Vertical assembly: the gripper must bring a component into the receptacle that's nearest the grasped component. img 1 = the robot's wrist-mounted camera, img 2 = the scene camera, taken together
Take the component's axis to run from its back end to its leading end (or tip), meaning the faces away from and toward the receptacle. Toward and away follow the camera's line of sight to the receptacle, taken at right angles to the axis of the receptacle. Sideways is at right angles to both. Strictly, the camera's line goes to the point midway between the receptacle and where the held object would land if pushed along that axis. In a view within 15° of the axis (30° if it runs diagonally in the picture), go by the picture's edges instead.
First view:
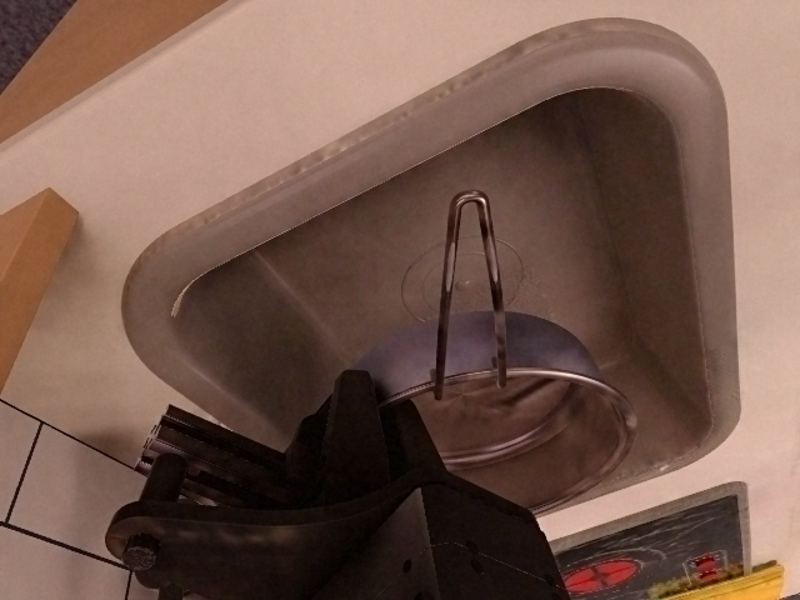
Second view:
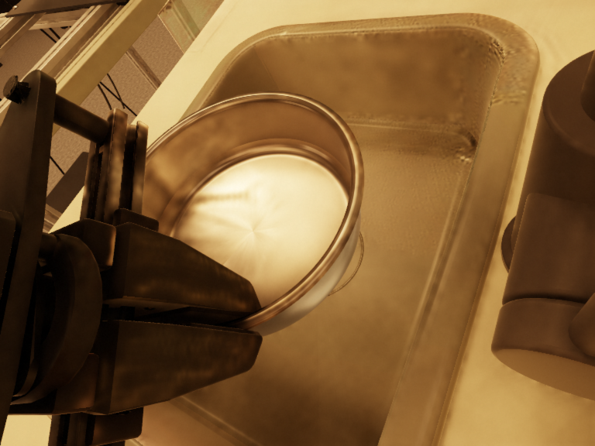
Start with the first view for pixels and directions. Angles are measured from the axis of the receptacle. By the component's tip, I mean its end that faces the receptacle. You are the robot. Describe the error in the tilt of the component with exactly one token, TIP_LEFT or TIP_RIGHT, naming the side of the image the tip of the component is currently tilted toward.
TIP_RIGHT
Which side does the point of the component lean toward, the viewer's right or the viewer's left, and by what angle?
The viewer's right, 2.1°
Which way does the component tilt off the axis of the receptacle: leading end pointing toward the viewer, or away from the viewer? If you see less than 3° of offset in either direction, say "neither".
neither
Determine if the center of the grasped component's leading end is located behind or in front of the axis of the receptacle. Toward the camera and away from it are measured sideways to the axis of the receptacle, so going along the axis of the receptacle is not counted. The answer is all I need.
in front
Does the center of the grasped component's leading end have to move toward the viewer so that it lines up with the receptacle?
no
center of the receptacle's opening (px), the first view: (497, 401)
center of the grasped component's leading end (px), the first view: (461, 392)
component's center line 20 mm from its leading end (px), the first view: (473, 442)
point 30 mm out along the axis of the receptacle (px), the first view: (521, 472)
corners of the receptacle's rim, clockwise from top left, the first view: (109, 318), (675, 29), (720, 449), (426, 549)
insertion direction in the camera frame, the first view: [-0.15, -0.70, 0.70]
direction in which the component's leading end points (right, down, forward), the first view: [-0.11, -0.71, 0.70]
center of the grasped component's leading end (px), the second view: (254, 232)
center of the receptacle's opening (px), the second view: (273, 189)
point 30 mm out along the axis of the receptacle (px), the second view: (243, 146)
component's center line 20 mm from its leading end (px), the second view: (231, 206)
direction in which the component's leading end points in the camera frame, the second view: [0.31, 0.49, 0.81]
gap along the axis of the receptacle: 7.3 mm
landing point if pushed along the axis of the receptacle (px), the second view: (261, 240)
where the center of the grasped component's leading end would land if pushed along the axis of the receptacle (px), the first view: (457, 375)
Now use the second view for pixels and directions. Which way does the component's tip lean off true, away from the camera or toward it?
Away
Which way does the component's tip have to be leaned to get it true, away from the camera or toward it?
Toward
